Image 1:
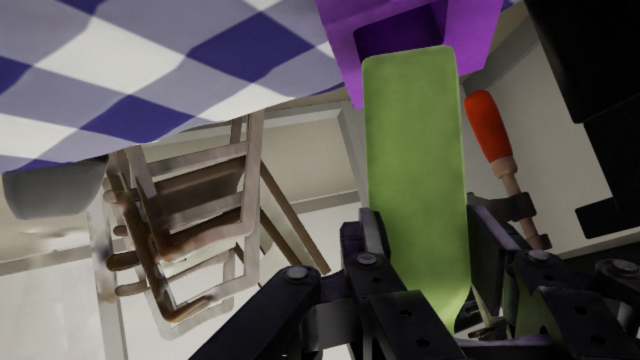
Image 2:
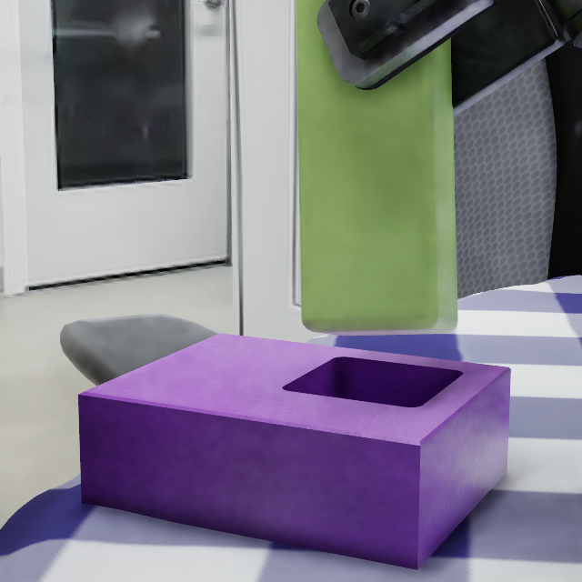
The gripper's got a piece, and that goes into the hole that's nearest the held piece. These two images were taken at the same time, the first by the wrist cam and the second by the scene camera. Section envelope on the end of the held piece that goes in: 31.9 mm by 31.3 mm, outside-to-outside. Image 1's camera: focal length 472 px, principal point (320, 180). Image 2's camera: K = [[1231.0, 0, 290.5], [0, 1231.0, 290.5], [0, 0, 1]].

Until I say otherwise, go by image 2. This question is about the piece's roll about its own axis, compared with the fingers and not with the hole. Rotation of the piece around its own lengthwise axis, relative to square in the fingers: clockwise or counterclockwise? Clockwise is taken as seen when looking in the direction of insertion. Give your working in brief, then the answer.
Across its leading end, its midline runs from (319, 334) to (447, 331)
Square in the fingers, that would run from (328, 335) to (439, 330)
So it's rolled about 19° counterclockwise
So: Counterclockwise

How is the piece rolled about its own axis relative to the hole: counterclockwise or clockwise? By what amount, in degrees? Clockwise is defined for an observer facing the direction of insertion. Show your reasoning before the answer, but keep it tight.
Across its leading end, its midline runs from (319, 334) to (447, 331)
Matched to the hole, that would run from (323, 335) to (444, 331)
So it's rolled about 9° counterclockwise
So: 9° counterclockwise

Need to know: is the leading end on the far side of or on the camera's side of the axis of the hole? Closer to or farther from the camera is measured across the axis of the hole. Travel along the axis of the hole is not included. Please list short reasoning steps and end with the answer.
Image 2: leading end at (382, 333), hole at (374, 380)
Image 1: leading end at (411, 62), hole at (401, 37)
Let g be the gap along the axis, d the offset away from image 2's camera, and s the offset to the right in image 2
s ≈ 1.6 mm
In image 2 it looks 10.9 mm out along the axis: 0.96 g + 0.27 d = 10.9
In image 1 it looks 0.7 mm across the axis (right is positive): -0.97 d - 0.25 s = 0.7
Solving: g = 11.7 mm, d = -1.1 mm
So: Camera's side

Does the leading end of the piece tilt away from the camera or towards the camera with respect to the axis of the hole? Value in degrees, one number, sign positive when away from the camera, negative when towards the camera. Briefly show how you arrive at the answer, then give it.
If it were straight, the piece would be seen about 77° from end-on
It's seen about 92° from end-on
Its rear end leans 92 - 77 = 15° away from the camera, so its leading end points towards the camera
So: -15
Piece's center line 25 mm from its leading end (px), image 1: (415, 128)
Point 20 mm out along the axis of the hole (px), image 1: (417, 84)
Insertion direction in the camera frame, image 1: [-0.25, -0.94, 0.25]
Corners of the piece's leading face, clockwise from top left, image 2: (301, 332), (434, 329), (458, 333), (336, 336)
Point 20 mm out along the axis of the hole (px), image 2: (376, 296)
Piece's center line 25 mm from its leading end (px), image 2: (380, 226)
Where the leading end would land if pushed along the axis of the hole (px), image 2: (381, 381)
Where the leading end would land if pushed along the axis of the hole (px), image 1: (402, 35)
